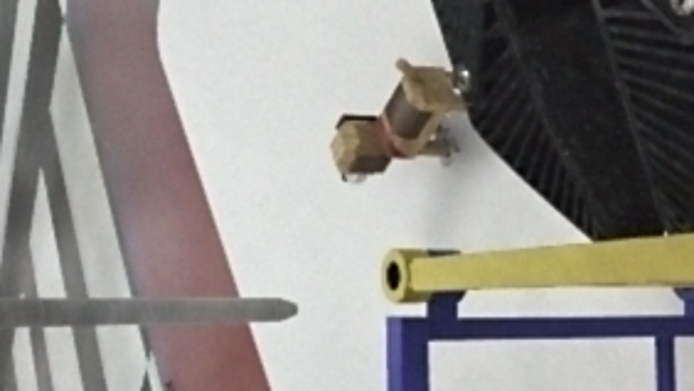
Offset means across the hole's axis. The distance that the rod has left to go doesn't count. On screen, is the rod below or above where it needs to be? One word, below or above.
below
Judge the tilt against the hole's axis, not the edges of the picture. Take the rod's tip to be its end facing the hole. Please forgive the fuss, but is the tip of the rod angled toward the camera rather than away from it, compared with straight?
No
